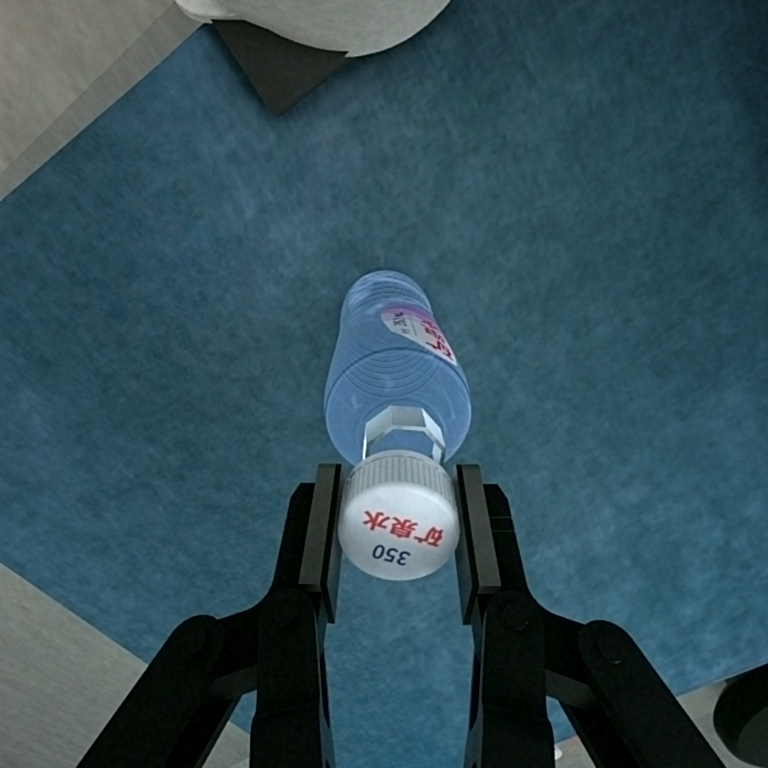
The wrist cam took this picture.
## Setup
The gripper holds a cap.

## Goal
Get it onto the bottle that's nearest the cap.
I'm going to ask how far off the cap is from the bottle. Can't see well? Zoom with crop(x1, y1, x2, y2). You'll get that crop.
crop(280, 420, 470, 610)
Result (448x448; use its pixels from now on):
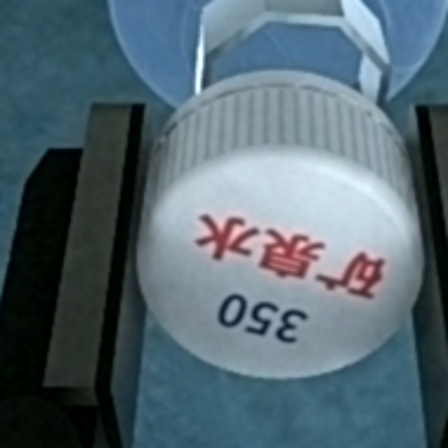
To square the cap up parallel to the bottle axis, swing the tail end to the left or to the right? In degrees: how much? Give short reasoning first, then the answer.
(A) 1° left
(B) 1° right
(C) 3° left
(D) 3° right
Leading end at (279, 182)
10 mm back along its center line: (279, 234)
If it were straight, that would be at (284, 235)
The difference has a component of 4.5 px to the left
At about 8.51 px/mm, that's 4.5 / 8.51 = 0.5 mm
Its tail end leans asin(0.5 / 10) = 3° that way, so its leading end points to the right
=> D
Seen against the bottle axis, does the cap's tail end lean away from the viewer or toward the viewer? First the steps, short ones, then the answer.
If it were straight, the cap would be seen about 38° from end-on
It's seen about 37° from end-on
Its tail end leans 38 - 37 = 1° toward the viewer, so its leading end points away from the viewer
=> Toward
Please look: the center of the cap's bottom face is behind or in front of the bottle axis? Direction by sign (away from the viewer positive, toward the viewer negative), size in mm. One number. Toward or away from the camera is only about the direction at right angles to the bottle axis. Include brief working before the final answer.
Leading end at (279, 182), bottle at (293, 96)
Gap along the axis ≈ 13.9 mm
Pushed straight on, it lands at (272, 117)
Its miss has a component of 19.3 px away from the viewer
Scale that way ≈ 6.13 px/mm
Offset = 19.3 / 6.13 = 3.1 mm
=> +3.1
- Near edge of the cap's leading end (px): (266, 68)
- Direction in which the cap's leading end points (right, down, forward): [0.02, -0.39, 0.92]
